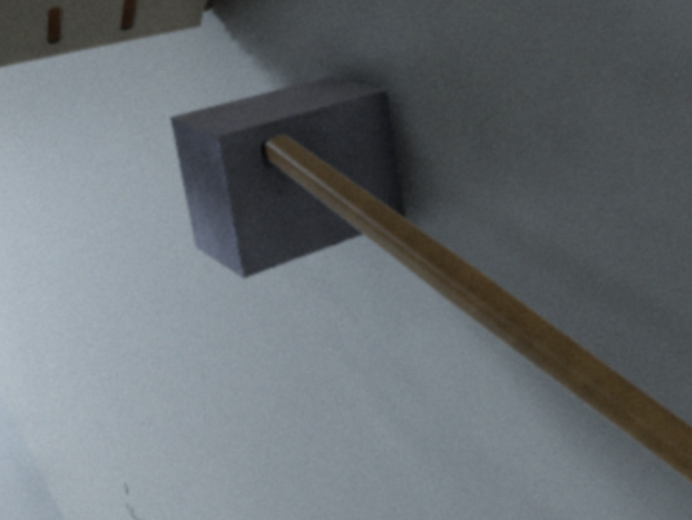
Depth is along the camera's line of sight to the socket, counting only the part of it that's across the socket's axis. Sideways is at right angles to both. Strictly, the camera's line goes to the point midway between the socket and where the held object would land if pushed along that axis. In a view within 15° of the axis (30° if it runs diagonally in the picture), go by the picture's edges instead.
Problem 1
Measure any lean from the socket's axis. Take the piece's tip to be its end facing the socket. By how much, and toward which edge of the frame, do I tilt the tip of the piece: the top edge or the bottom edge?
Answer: 6.7° toward the bottom edge
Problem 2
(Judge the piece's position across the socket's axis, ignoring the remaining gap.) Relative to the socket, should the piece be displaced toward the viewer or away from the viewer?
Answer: Away from the viewer
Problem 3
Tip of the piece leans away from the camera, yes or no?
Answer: Yes
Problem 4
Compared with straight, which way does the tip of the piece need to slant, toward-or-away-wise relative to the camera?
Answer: Toward the camera
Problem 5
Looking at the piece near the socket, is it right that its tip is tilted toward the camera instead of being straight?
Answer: No
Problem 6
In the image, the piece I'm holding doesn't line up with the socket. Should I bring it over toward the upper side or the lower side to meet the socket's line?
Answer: lower
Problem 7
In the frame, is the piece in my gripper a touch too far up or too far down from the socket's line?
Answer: up
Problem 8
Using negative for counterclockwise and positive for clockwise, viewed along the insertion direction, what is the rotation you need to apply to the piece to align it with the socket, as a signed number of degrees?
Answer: +8.3°
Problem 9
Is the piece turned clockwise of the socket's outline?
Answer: No.
